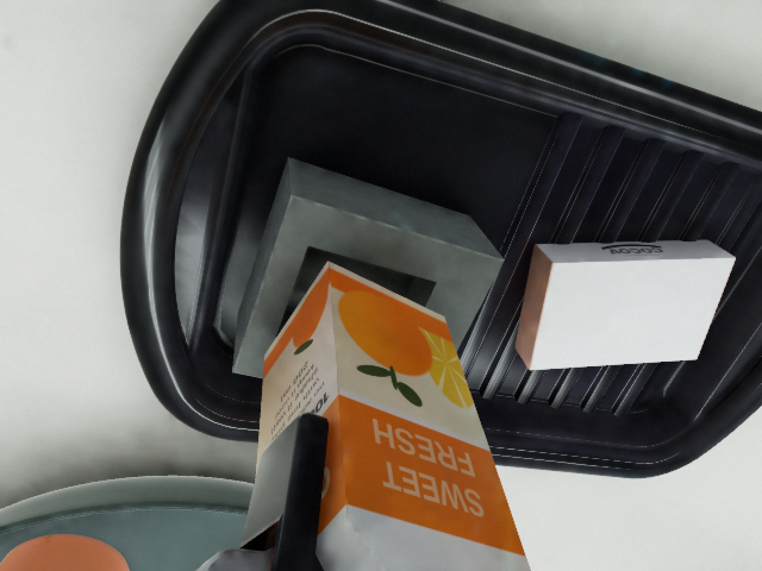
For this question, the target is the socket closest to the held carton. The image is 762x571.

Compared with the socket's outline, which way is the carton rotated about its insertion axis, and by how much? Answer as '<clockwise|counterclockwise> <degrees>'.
clockwise 11
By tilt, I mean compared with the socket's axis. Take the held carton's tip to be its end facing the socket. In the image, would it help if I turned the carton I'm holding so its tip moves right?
No
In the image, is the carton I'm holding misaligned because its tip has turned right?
Yes
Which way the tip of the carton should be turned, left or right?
It should be turned to the left.
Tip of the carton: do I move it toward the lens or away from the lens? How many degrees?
Away from the lens, 4°
